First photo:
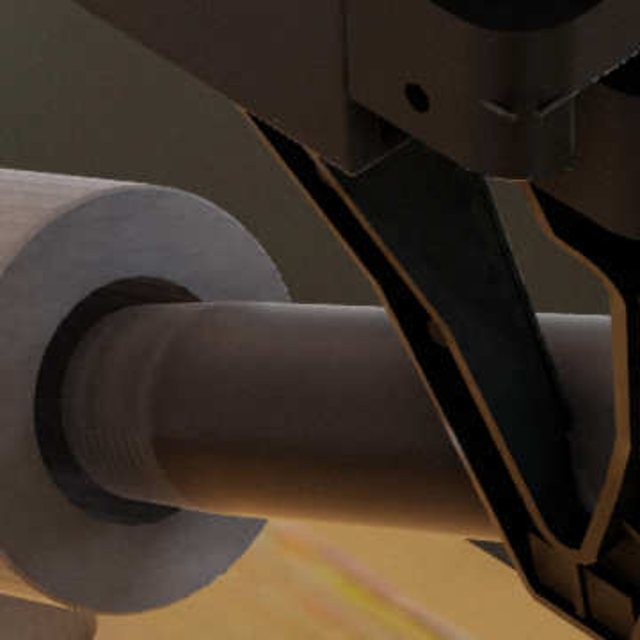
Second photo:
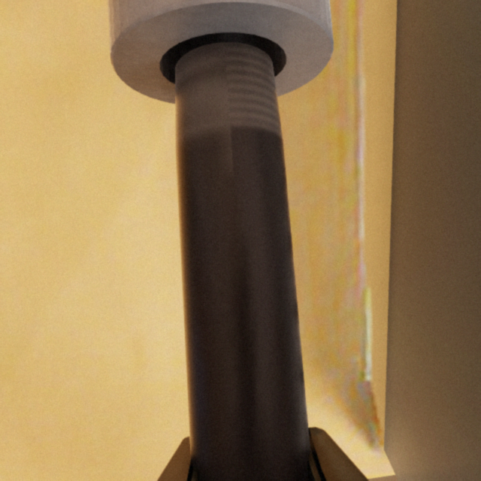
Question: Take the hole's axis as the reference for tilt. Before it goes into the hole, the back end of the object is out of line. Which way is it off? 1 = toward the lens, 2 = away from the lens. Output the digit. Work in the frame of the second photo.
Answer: 1
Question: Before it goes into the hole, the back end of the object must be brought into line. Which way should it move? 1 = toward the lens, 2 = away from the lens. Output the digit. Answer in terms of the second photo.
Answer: 2
